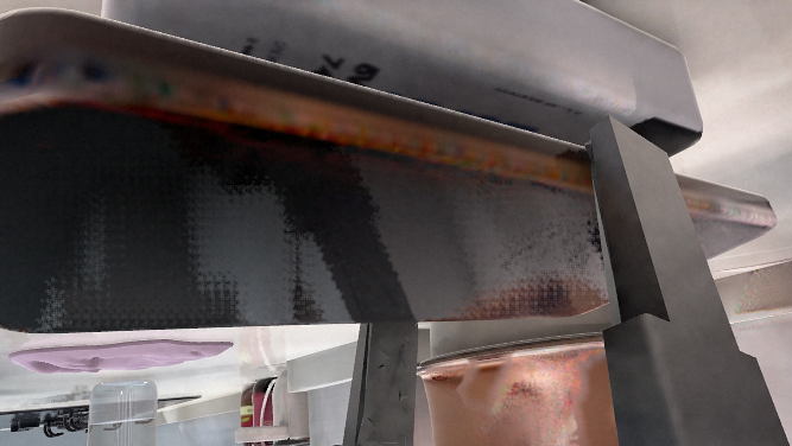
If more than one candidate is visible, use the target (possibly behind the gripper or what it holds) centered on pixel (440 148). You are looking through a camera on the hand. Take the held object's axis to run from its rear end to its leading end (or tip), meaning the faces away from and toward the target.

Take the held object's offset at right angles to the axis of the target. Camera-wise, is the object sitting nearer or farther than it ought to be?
nearer

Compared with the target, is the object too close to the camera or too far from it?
Too close

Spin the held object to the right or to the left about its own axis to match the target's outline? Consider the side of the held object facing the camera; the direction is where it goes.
left

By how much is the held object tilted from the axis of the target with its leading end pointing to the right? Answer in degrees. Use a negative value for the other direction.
-5

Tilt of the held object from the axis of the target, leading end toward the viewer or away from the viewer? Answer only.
away

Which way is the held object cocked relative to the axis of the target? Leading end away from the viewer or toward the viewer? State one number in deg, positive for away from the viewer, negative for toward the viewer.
6
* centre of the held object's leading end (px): (458, 233)
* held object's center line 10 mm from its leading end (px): (467, 273)
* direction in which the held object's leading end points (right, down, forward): [-0.21, -0.91, 0.35]

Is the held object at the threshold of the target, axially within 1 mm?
no
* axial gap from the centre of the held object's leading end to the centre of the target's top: 26 mm
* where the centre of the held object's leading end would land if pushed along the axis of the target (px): (445, 133)
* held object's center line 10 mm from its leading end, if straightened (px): (464, 275)
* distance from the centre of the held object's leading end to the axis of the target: 8 mm
